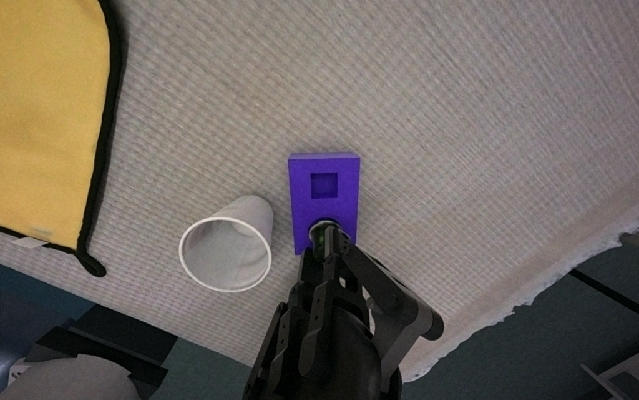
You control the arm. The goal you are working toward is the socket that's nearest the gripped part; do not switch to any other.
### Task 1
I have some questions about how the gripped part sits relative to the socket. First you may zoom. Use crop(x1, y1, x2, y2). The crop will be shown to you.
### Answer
crop(280, 170, 380, 270)
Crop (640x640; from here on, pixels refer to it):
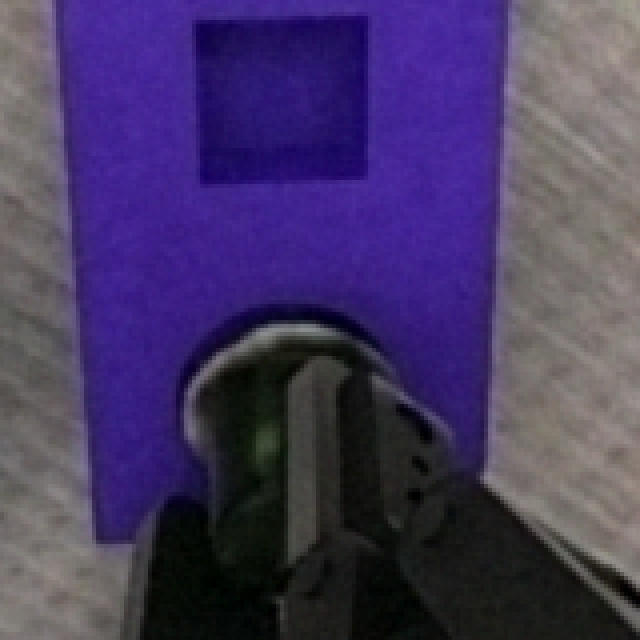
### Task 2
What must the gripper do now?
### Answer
Swing the gripped part's rear end 5 deg to the right and 10 deg toward the viewer, pivoting on its leading end. Move the gripped part 0.9 mm to the left and 6.0 mm away from the viewer. Then slide it straight in.
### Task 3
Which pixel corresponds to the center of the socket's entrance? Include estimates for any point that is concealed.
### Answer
(286, 402)
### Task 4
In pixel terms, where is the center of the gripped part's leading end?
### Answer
(293, 411)
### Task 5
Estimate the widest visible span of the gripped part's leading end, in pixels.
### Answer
221 px
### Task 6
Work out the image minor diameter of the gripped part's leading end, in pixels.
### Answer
169 px
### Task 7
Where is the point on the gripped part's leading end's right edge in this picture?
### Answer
(404, 399)
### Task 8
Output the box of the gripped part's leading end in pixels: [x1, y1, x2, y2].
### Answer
[183, 323, 404, 492]
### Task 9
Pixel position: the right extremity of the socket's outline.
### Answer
(396, 384)
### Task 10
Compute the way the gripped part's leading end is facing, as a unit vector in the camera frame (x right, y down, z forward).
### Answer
[0.01, -0.52, 0.85]
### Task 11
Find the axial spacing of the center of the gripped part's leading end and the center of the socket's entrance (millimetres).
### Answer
13.1 mm
